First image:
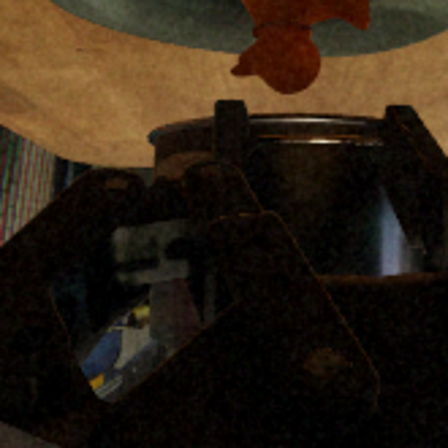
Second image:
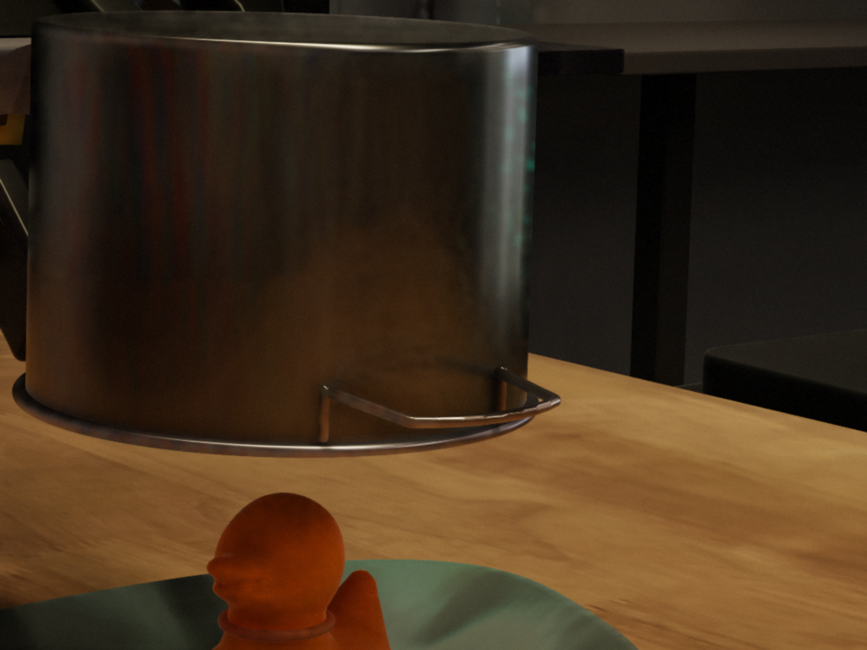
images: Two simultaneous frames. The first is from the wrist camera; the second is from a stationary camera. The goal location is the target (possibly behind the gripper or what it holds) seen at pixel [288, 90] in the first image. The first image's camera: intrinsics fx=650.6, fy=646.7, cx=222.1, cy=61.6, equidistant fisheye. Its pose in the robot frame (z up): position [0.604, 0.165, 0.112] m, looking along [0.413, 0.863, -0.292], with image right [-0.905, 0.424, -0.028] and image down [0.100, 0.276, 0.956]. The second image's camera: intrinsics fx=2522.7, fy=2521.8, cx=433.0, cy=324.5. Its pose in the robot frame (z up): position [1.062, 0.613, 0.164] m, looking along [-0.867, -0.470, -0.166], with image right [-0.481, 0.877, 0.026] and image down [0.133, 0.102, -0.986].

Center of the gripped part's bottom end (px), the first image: [288, 140]
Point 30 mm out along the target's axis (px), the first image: [287, 174]
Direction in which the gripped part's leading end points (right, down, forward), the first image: [0.02, -0.96, 0.28]
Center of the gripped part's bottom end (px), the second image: [277, 399]
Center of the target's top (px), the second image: [283, 500]
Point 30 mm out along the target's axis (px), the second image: [286, 339]
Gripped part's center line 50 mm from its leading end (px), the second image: [284, 127]
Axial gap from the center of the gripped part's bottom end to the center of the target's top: 18.5 mm
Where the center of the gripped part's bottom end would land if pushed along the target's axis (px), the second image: [275, 497]
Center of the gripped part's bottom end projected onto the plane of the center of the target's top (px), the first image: [288, 88]

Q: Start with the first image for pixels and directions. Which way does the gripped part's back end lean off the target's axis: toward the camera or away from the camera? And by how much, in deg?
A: Away, 1 degree

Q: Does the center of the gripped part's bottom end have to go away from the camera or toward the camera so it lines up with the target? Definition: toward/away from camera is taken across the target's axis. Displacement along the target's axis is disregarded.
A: Away

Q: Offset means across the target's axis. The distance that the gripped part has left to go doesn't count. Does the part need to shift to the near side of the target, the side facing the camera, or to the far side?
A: far

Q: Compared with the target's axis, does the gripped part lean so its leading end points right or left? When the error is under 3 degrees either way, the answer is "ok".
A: ok

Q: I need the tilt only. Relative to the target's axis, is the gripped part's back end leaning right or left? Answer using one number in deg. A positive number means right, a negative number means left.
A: 0

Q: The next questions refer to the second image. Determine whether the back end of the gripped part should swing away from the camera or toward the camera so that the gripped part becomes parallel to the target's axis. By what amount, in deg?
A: 0 degrees

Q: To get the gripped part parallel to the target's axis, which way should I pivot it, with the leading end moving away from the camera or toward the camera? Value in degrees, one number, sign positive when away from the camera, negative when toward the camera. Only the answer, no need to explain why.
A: 0

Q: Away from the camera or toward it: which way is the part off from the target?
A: away

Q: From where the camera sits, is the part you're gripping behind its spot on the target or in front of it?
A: Behind
